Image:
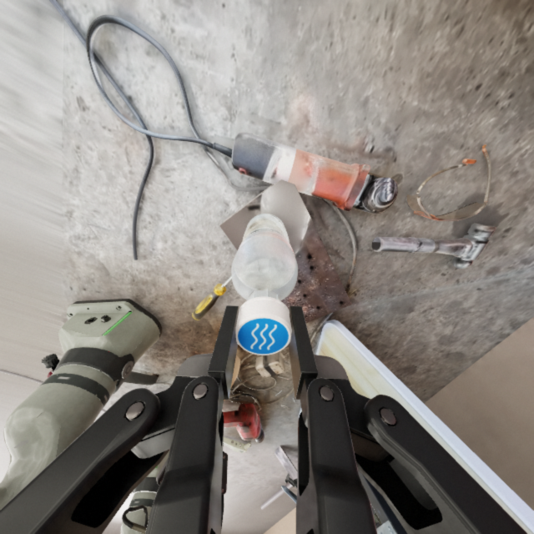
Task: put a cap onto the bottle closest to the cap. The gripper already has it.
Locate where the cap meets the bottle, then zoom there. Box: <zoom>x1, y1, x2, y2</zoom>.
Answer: <zoom>200, 210, 340, 350</zoom>
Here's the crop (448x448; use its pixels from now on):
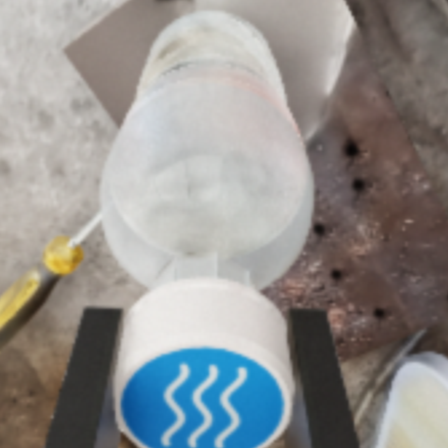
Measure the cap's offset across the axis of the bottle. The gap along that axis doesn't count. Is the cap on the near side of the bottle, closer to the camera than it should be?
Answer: Yes
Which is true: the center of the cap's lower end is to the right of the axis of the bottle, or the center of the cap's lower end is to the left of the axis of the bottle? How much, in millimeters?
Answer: 0 mm
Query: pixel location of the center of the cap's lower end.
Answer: [204, 347]
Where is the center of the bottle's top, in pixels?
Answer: [203, 318]
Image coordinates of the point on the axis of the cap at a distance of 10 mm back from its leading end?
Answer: [203, 389]
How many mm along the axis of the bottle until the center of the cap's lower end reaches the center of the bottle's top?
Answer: 28 mm
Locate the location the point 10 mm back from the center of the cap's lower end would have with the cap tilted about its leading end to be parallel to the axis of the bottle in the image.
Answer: [203, 389]
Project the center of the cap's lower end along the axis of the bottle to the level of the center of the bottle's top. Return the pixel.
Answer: [205, 260]
